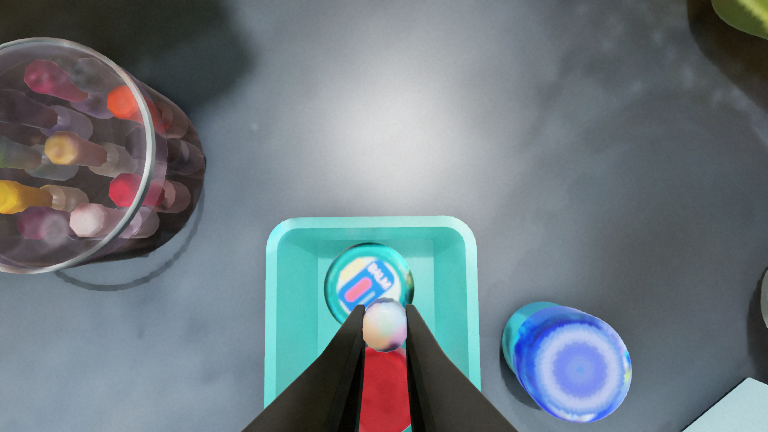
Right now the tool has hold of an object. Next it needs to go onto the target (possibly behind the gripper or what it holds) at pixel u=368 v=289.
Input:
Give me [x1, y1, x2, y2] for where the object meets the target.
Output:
[240, 132, 540, 432]
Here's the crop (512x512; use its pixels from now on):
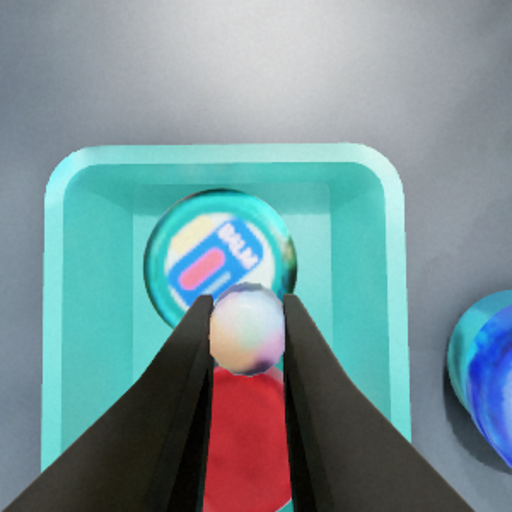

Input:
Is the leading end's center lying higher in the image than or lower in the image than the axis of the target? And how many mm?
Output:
lower, 11 mm

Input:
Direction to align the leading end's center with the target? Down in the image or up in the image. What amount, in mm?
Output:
up, 11 mm
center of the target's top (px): (219, 268)
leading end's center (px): (248, 318)
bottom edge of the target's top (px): (219, 347)
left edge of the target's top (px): (142, 268)
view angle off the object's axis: 17°
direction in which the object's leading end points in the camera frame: [0.03, 0.04, 1.00]
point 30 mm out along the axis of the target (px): (207, 304)

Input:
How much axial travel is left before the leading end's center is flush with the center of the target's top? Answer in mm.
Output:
Can't tell exactly when looking along the axis: probably 0 to 10 mm. A side view would help.
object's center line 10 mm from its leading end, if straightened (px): (247, 333)
